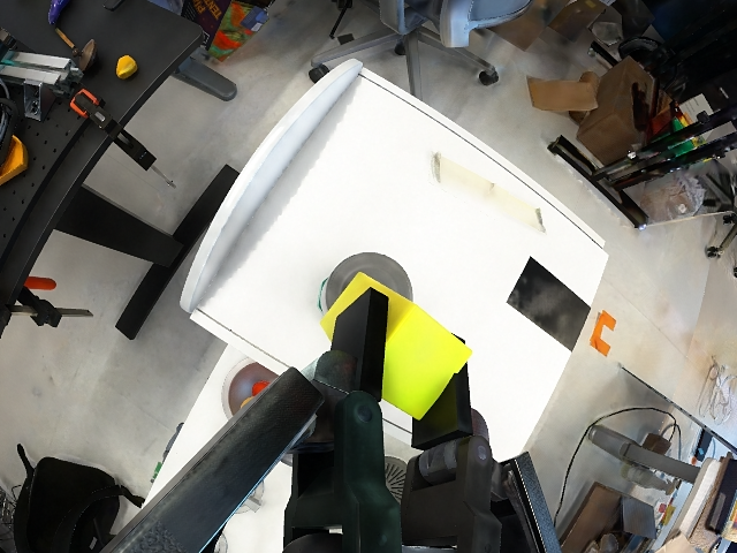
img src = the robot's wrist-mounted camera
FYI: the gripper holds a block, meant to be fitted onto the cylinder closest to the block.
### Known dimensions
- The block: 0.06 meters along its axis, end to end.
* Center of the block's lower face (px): [362, 315]
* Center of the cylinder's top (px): [368, 297]
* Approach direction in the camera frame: [-0.16, 0.08, 0.98]
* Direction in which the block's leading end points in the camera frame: [-0.30, -0.18, 0.94]
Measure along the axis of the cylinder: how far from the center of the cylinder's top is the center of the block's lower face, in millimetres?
Unclear when looking along the axis: roughly 2 to 21 mm. A look from the side would settle it.
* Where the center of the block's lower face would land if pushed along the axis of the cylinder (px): [360, 314]
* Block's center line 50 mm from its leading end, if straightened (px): [385, 317]
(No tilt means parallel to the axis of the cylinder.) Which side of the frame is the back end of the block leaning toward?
Right
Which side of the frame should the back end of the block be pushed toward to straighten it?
Left
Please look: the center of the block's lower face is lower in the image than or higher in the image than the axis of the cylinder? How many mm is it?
Lower, 8.1 mm
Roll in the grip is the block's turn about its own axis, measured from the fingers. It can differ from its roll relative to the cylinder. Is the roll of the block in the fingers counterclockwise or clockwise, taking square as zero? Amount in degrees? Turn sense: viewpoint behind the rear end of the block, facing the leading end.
Clockwise, 9°
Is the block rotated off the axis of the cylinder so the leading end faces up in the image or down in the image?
Up
